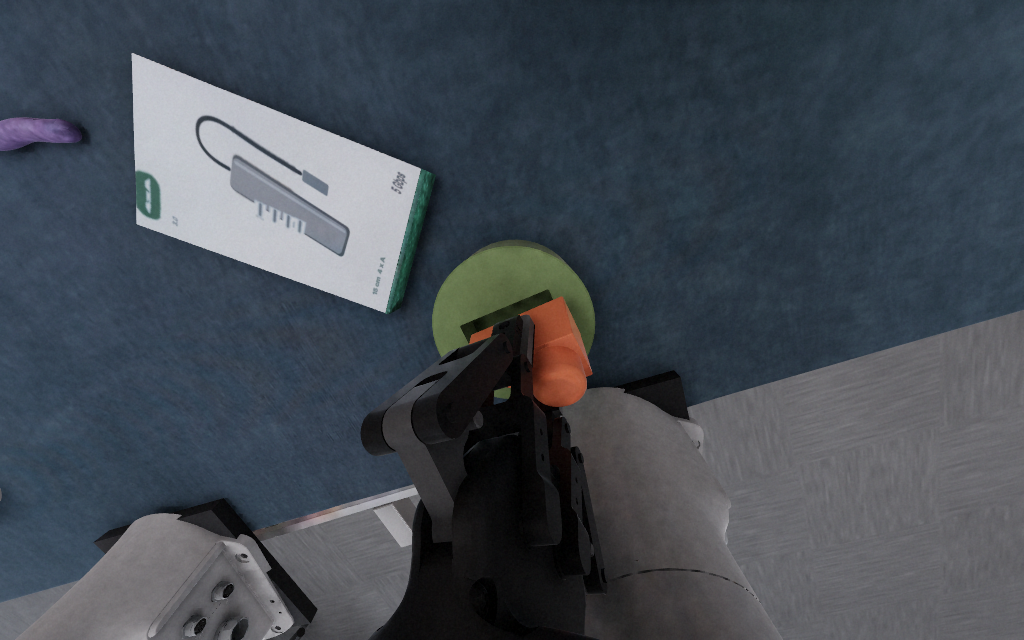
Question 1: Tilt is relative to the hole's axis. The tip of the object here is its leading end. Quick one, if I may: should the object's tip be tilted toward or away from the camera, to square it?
Away
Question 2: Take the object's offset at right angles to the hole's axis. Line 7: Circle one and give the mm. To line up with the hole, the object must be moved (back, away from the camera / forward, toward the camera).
Back, away from the camera, 2 mm
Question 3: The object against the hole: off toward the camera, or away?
toward the camera
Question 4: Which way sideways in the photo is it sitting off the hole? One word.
right
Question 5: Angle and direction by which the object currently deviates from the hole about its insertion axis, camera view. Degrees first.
3° counterclockwise
